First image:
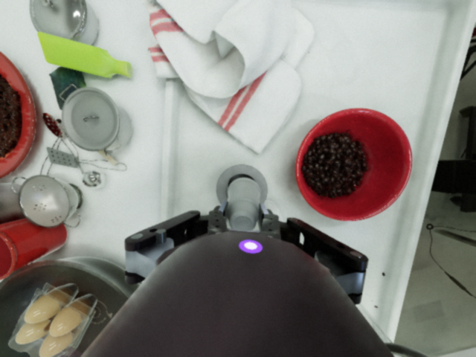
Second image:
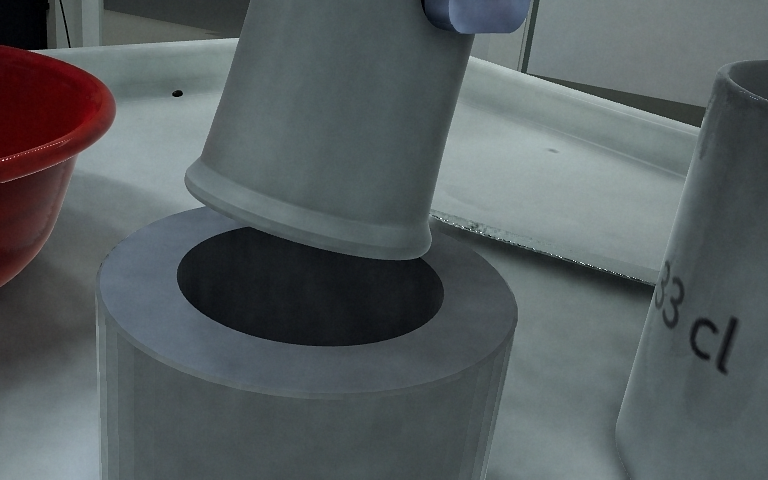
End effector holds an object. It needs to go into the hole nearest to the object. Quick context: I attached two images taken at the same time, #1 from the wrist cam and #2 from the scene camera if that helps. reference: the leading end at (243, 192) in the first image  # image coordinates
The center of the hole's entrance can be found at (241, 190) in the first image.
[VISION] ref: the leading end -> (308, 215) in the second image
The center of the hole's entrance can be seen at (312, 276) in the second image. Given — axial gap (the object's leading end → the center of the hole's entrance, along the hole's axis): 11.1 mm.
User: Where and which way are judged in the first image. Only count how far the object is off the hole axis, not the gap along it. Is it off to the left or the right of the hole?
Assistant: right
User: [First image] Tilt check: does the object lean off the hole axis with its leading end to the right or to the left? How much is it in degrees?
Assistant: right, 1 deg
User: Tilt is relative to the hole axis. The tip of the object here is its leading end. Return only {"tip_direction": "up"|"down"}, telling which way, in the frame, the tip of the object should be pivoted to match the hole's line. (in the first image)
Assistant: {"tip_direction": "down"}
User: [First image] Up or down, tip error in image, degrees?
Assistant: Up 15°
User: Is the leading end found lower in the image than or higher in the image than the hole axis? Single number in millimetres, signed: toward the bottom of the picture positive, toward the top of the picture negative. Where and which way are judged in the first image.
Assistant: 0.9
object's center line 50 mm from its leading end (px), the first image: (242, 212)
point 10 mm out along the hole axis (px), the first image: (241, 191)
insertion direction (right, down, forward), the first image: [0.05, -0.11, 0.99]
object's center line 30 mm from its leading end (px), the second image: (353, 57)
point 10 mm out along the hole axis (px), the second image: (317, 228)
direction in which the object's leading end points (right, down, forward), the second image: [-0.29, 0.93, 0.21]
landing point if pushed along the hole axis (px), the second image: (303, 268)
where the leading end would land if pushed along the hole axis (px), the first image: (243, 191)
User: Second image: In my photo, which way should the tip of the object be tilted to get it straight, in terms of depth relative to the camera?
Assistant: Away from the camera
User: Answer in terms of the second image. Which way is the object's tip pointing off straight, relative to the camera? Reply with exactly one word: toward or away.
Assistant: toward
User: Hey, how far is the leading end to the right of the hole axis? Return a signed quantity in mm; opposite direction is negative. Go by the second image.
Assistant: -1.9
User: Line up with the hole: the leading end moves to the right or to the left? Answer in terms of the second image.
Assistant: right
